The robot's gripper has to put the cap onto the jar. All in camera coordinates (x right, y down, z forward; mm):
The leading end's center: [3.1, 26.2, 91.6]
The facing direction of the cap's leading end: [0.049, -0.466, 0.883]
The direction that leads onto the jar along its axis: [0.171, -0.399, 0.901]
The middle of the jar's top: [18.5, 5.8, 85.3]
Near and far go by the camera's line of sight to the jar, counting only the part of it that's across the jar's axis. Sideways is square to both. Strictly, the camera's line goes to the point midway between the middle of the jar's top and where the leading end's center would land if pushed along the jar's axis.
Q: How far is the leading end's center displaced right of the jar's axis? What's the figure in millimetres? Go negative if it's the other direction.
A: -14
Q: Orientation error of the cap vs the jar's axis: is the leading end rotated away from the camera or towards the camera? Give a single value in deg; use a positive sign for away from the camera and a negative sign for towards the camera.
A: -4
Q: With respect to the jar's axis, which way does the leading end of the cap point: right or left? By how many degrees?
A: Left, 7°
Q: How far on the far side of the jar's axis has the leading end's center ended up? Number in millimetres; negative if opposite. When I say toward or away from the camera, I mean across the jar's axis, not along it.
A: +22
